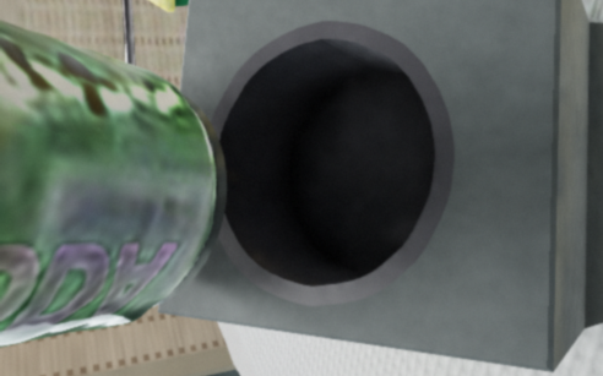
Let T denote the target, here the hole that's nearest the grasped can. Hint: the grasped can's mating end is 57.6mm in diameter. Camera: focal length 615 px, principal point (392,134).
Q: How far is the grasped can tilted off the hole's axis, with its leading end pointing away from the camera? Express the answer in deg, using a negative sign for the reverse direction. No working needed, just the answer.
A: 1
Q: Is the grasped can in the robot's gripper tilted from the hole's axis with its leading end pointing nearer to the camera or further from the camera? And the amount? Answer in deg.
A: 1 degree further
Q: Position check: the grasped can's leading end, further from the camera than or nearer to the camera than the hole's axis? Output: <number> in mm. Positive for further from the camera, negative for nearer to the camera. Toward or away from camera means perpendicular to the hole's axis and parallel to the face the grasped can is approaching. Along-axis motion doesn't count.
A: 36.3
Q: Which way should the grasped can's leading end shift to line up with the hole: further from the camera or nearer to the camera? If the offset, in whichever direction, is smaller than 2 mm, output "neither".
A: nearer
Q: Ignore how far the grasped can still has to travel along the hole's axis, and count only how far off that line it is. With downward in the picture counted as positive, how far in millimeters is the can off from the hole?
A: +12.9 mm
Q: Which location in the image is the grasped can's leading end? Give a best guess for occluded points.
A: (134,194)
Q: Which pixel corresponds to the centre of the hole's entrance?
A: (316,159)
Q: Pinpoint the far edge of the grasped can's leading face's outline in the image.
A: (54,183)
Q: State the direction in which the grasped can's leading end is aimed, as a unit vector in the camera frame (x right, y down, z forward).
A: [0.37, 0.15, 0.92]
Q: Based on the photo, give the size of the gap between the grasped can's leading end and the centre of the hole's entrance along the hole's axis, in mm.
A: 18.1
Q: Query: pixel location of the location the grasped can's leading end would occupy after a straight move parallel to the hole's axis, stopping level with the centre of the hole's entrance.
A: (188,198)
